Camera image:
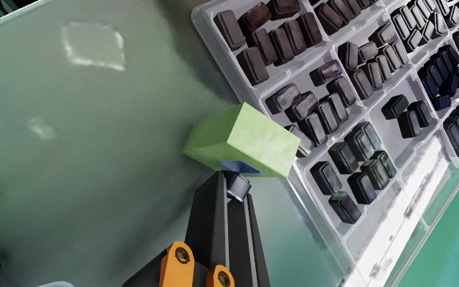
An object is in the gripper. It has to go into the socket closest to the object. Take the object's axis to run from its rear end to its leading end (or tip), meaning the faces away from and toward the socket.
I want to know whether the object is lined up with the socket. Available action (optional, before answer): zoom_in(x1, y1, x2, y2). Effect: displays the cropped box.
zoom_in(200, 120, 300, 220)
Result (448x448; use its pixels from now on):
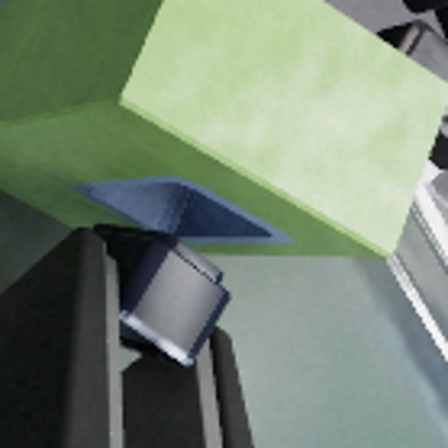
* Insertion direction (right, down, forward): [0.38, -0.88, 0.29]
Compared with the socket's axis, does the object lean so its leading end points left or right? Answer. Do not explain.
Right
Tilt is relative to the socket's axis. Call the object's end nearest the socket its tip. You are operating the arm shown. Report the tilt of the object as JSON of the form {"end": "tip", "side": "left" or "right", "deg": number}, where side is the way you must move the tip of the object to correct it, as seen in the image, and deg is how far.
{"end": "tip", "side": "left", "deg": 8.5}
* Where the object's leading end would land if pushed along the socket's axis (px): (168, 220)
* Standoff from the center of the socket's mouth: 4.1 mm
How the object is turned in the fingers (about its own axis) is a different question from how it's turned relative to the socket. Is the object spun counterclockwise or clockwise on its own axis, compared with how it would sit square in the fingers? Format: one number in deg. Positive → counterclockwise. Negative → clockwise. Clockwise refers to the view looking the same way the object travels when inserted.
1.2
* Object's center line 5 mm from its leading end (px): (139, 277)
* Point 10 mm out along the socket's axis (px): (146, 280)
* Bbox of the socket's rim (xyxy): [81, 181, 279, 237]
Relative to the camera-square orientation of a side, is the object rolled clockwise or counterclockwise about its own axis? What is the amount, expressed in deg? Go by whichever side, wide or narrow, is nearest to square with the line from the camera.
26.2 degrees clockwise
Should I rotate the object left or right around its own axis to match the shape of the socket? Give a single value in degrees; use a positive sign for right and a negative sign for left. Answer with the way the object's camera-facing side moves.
-1.9
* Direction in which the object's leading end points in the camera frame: [0.51, -0.81, 0.28]
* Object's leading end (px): (157, 247)
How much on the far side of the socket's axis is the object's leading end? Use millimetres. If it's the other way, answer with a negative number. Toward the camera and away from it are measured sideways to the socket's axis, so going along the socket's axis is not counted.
6.2
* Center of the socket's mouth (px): (174, 212)
